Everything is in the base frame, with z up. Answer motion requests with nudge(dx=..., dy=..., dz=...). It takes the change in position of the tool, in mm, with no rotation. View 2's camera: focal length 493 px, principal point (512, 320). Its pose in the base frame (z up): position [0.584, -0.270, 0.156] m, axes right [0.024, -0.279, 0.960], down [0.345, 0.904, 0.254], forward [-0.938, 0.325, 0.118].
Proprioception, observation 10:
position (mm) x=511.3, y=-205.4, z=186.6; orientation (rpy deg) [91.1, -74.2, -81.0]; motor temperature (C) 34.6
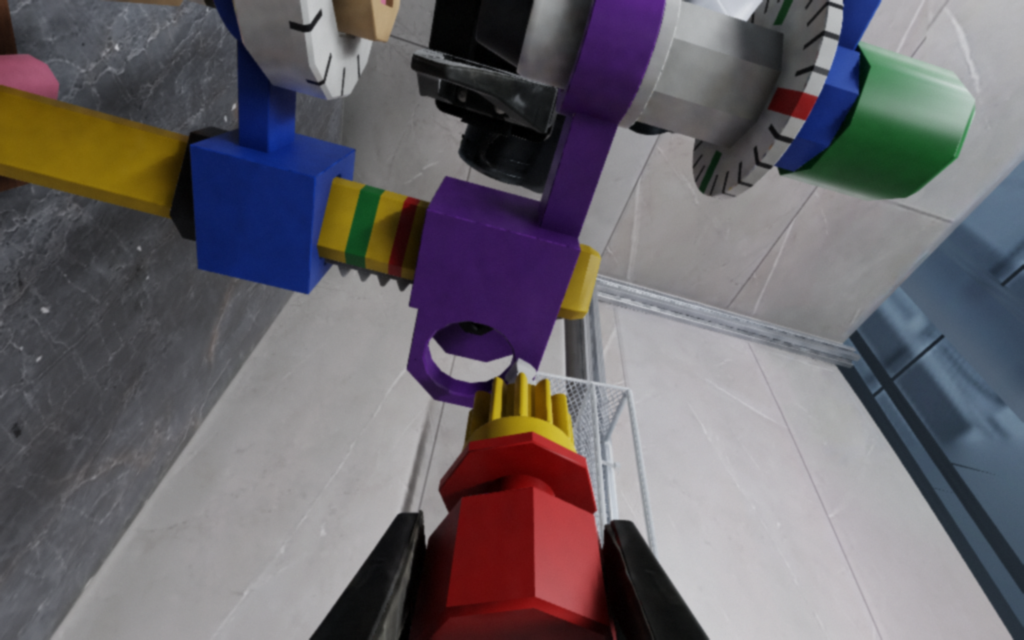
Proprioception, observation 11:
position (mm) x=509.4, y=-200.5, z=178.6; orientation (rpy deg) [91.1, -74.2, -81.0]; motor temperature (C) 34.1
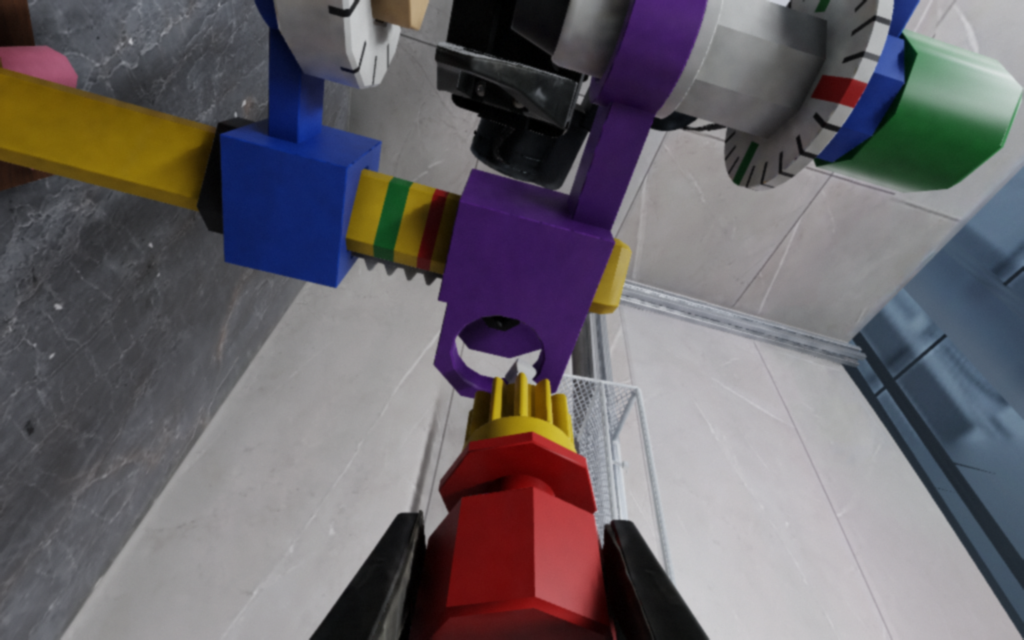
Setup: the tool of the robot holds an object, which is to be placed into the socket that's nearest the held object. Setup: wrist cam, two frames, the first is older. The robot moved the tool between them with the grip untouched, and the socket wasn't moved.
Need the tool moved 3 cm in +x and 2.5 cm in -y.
nudge(dx=30.0, dy=-25.0, dz=0.0)
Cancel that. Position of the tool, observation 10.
x=511.3, y=-205.4, z=186.6
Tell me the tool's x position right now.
509.4 mm
